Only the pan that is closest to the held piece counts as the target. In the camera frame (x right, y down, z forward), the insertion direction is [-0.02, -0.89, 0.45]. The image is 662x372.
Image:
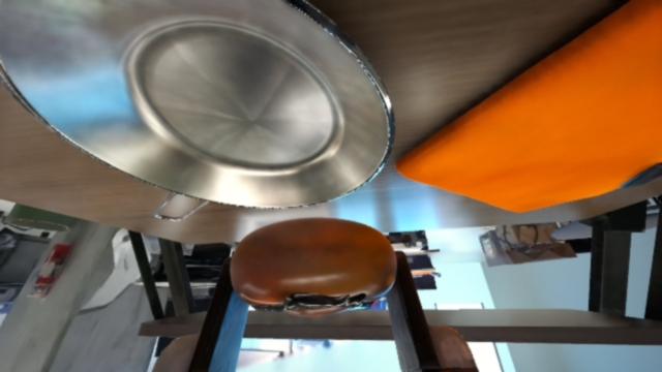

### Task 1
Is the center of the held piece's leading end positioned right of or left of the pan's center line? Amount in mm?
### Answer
35.4 mm right
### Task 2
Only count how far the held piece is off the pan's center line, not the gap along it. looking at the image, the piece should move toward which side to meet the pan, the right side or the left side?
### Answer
the left side
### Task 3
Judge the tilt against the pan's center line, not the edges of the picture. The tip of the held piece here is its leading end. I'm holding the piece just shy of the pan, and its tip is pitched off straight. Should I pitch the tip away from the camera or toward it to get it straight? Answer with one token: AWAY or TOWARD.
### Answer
TOWARD
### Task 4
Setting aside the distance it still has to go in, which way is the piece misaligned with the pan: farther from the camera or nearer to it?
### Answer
Farther
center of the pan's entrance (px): (245,158)
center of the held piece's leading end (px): (315,239)
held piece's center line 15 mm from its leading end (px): (315,274)
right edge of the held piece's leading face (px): (372,241)
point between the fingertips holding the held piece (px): (317,251)
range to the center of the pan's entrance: 10.6 cm
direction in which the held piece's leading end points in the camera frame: [-0.04, -0.85, 0.53]
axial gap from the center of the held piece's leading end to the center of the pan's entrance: 35.7 mm
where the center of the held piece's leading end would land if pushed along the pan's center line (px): (316,171)
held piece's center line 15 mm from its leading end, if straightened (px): (315,275)
